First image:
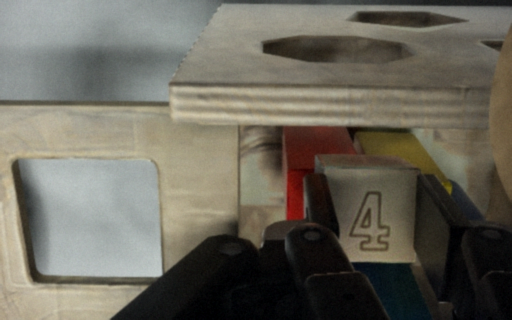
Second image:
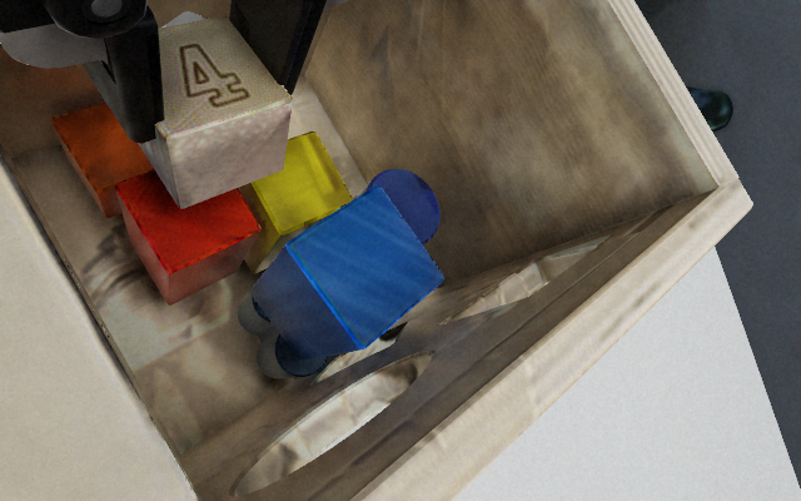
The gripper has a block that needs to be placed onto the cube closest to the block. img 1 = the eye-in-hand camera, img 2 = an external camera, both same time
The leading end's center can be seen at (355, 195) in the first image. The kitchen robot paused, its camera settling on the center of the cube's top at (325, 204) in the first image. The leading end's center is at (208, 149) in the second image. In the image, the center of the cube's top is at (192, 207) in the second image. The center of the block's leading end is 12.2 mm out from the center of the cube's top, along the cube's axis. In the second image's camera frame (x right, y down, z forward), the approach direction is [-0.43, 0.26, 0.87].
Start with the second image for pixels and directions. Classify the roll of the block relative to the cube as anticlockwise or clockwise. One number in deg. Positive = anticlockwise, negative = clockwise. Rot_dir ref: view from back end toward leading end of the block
-1.5
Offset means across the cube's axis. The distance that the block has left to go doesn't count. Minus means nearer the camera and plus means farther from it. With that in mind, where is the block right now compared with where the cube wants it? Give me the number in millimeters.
+13 mm
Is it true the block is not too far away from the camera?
No
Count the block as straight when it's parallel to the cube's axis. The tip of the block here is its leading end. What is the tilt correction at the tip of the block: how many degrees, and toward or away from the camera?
11.4° away from the camera
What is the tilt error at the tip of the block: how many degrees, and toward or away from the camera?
11.4° toward the camera
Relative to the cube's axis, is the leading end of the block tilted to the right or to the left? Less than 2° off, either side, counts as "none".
Right
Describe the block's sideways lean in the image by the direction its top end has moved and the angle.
Left, 7.8°
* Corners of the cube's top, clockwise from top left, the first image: (286, 169), (365, 168), (361, 237), (286, 237)
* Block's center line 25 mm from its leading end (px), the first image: (368, 213)
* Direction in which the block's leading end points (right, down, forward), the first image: [0.02, -0.15, 0.99]
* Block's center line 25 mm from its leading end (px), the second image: (201, 77)
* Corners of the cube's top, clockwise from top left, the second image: (111, 183), (213, 146), (264, 229), (167, 275)
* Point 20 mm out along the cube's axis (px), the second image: (195, 180)
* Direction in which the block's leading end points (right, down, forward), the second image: [-0.29, 0.45, 0.84]
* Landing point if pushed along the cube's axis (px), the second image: (205, 167)
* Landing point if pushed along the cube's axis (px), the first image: (350, 181)
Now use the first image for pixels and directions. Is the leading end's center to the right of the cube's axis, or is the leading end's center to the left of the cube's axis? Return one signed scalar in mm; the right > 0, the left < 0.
11
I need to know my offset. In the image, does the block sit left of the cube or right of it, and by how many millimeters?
Right of it, 11 mm
